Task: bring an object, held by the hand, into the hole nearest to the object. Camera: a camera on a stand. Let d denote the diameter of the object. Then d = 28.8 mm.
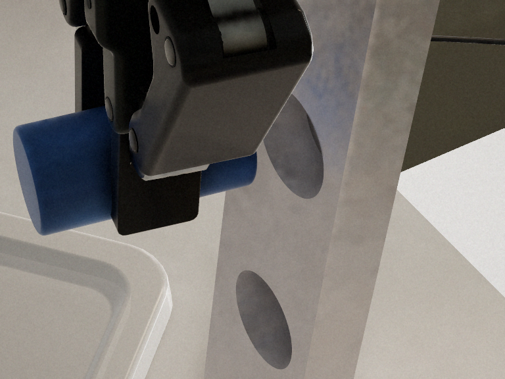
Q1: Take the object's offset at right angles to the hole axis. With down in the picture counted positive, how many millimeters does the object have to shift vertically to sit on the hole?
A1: 7.5 mm
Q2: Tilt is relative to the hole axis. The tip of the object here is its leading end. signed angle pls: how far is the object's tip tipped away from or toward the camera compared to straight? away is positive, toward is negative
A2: -9.7°
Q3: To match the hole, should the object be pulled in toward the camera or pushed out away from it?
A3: Pushed out
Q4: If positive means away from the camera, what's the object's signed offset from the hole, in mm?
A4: -8.9 mm
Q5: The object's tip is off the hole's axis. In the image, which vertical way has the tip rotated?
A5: Down
